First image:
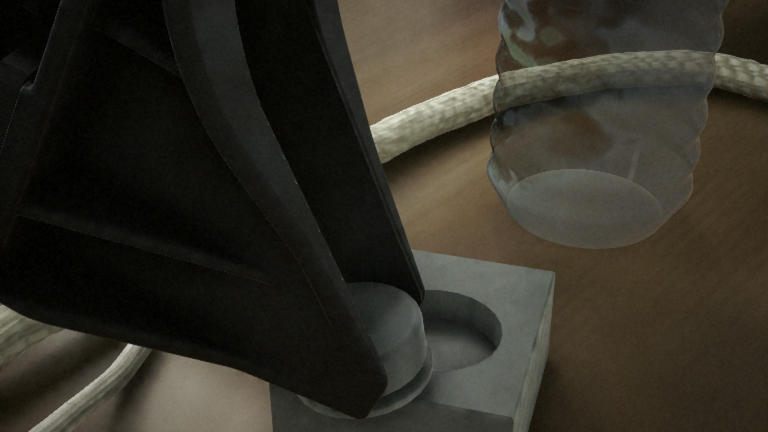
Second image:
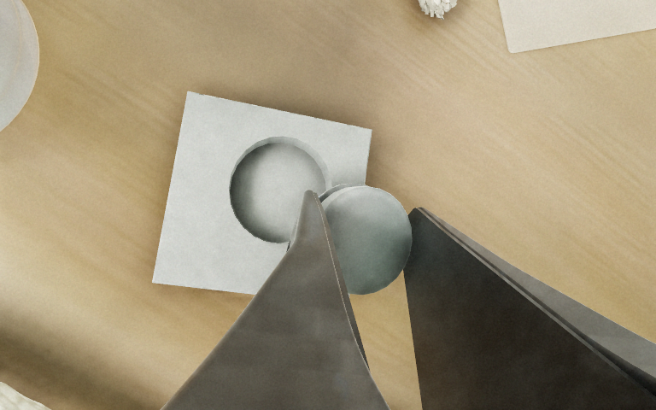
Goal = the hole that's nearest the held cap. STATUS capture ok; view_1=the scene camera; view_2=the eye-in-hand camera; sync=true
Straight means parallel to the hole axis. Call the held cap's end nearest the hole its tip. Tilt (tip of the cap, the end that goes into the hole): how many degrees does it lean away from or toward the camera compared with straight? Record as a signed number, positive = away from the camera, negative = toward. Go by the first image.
3°
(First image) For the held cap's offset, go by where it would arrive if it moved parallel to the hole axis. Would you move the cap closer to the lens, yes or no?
No
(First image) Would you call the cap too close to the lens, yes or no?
Yes
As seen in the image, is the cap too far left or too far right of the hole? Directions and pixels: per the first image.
Too far left
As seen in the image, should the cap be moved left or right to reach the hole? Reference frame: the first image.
Right
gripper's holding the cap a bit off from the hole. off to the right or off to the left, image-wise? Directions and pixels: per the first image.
to the left
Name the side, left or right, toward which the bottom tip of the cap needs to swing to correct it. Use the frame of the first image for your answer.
left
